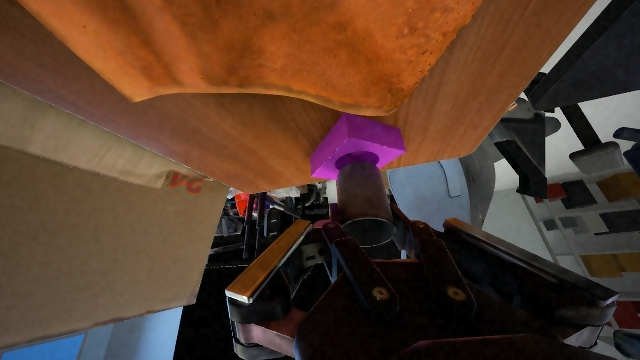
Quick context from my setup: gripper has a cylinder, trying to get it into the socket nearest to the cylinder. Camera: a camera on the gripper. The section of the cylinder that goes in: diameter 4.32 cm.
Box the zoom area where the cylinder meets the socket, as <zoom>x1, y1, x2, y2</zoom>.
<zoom>290, 120, 410, 240</zoom>
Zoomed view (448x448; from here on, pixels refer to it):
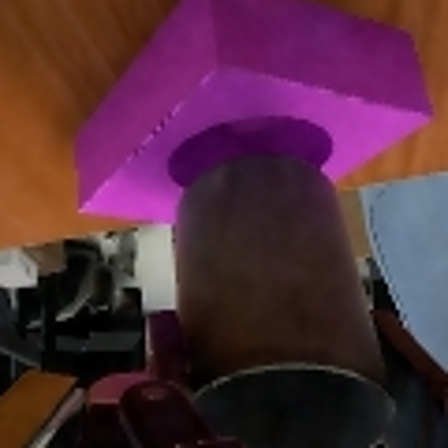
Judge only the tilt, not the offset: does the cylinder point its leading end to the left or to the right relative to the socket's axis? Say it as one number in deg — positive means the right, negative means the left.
1
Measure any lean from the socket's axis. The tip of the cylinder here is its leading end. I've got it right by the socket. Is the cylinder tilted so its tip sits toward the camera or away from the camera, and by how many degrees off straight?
Tip away from the camera, 22°
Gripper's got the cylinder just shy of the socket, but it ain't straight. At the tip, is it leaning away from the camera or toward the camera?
Away
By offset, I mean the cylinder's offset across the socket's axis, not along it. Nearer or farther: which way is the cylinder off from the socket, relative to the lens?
Farther
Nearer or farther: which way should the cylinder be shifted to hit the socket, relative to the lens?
Nearer
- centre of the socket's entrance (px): (248, 160)
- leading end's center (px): (256, 214)
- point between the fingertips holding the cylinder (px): (265, 345)
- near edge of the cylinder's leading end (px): (247, 153)
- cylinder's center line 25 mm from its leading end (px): (266, 287)
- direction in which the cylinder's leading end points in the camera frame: [0.05, -0.71, 0.70]
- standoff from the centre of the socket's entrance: 14.3 mm
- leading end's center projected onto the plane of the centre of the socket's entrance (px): (249, 167)
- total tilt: 22°
